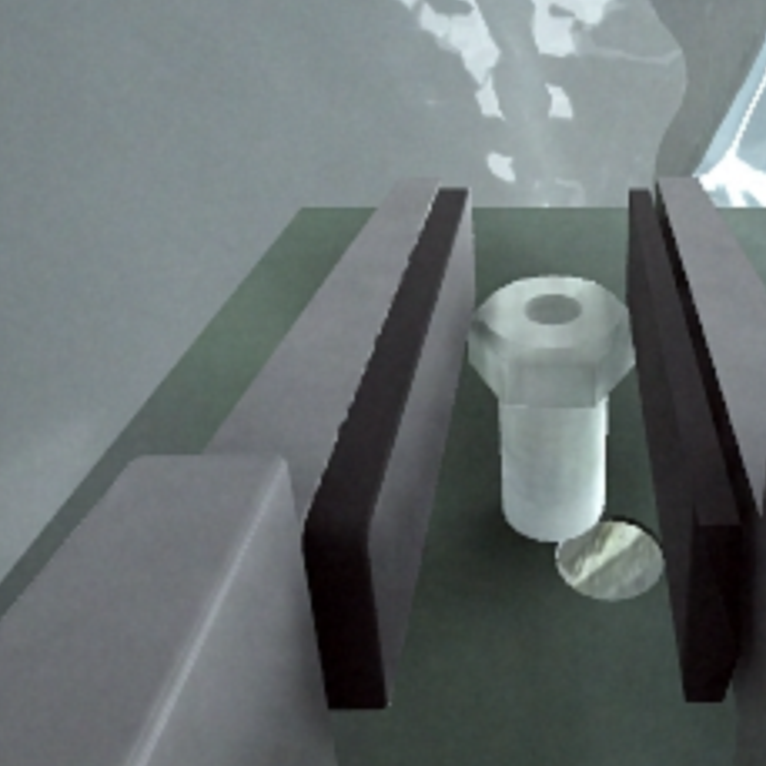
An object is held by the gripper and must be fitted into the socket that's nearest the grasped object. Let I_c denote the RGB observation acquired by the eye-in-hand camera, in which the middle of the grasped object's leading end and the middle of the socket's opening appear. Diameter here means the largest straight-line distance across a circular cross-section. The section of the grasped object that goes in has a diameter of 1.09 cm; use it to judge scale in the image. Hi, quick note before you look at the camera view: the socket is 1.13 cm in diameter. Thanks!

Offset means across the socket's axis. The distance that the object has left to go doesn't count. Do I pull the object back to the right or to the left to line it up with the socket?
right
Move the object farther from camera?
No
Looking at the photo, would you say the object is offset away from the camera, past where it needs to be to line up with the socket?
Yes
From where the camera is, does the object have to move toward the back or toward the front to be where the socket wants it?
front
